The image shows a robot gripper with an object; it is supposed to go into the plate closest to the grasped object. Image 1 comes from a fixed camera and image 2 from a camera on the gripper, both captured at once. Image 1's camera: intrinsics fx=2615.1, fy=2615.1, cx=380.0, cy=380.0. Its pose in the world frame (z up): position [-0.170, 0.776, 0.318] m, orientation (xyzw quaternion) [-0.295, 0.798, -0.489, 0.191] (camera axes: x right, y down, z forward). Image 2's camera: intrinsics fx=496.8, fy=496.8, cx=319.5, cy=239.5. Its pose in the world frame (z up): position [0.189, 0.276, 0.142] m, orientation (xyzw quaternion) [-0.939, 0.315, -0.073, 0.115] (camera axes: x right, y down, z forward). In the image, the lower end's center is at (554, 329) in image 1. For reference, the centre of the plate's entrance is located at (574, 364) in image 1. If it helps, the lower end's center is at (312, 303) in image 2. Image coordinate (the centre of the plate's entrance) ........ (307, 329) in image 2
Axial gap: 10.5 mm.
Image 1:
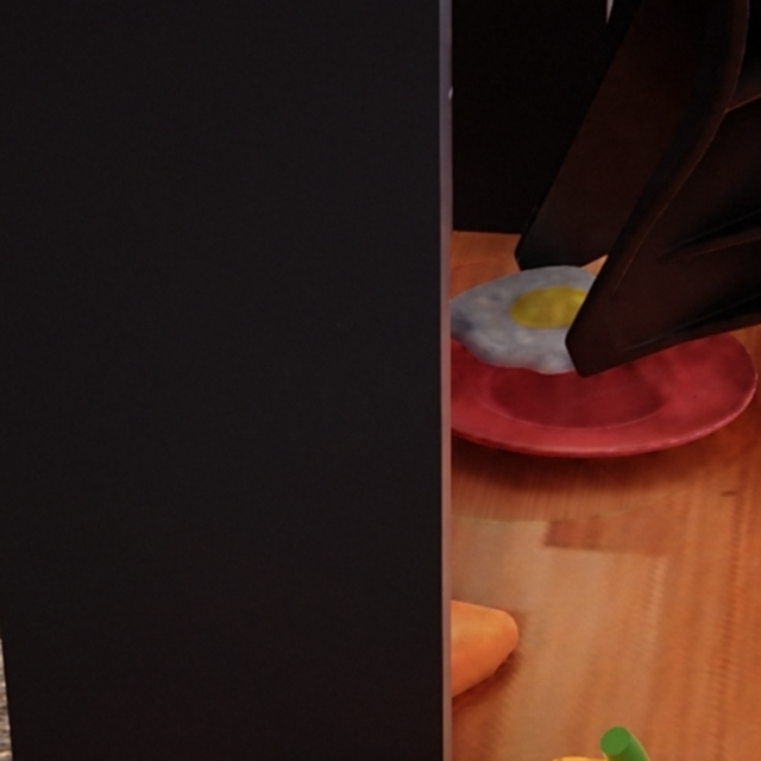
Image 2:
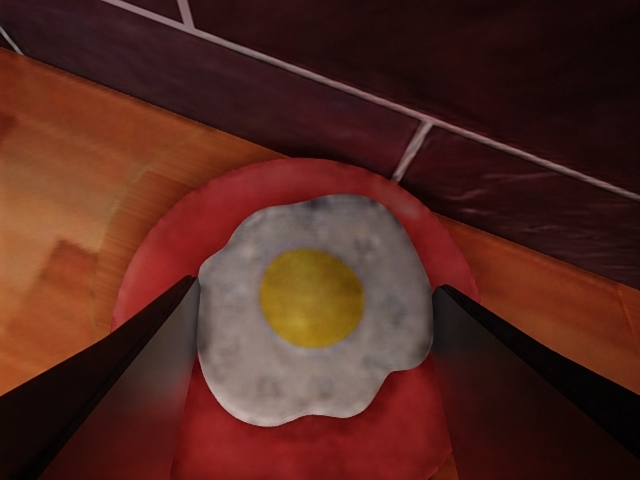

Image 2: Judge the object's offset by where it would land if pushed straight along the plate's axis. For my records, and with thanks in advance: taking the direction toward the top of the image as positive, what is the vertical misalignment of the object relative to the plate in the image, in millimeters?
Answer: +5.4 mm
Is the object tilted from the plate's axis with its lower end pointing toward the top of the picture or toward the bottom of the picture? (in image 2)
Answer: Down
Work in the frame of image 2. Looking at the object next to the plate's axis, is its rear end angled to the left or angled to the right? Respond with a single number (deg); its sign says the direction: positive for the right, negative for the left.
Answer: 1
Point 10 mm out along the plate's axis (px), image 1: (575, 330)
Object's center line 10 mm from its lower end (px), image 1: (552, 295)
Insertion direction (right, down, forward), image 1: [0.02, 0.89, 0.45]
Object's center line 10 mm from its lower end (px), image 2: (315, 293)
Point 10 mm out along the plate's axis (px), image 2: (308, 326)
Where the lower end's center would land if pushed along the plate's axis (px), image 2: (310, 308)
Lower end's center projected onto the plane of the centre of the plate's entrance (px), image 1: (553, 365)
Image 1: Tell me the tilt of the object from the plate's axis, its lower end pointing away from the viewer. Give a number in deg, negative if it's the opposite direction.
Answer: 1
